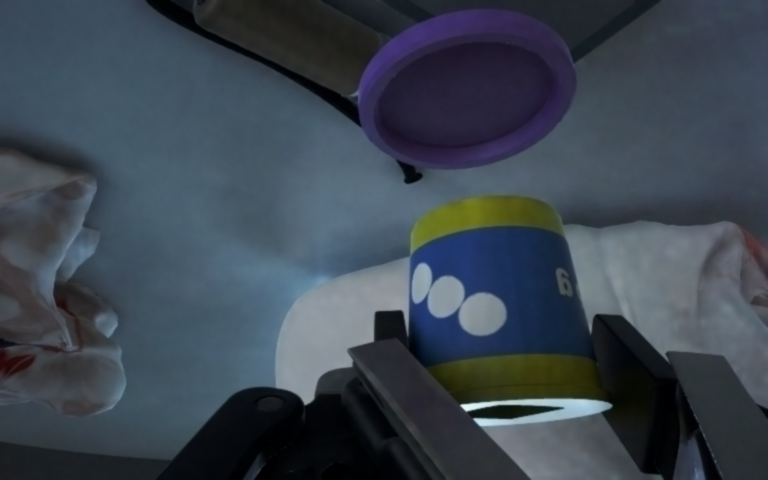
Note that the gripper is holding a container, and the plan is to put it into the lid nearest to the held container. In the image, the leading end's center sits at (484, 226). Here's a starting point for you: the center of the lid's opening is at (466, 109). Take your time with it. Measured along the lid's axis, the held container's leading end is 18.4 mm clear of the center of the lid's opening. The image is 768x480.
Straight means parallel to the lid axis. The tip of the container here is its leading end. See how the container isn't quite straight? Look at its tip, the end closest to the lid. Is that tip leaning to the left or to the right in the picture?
Right
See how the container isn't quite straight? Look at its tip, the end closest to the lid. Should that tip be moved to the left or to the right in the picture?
Left
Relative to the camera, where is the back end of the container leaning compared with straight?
Away from the camera
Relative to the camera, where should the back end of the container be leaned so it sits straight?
Toward the camera
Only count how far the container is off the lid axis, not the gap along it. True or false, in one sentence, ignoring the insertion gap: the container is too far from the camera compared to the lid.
True, it is too far from the camera.
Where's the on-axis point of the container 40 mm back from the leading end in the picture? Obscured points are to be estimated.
(501, 383)
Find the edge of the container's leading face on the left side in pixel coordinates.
(410, 234)
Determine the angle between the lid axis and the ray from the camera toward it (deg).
51.5°
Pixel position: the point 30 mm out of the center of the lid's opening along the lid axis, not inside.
(482, 218)
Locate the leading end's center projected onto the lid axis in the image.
(475, 174)
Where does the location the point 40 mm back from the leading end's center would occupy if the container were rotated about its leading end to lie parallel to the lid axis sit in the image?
(506, 378)
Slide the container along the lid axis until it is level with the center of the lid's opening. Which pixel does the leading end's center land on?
(475, 166)
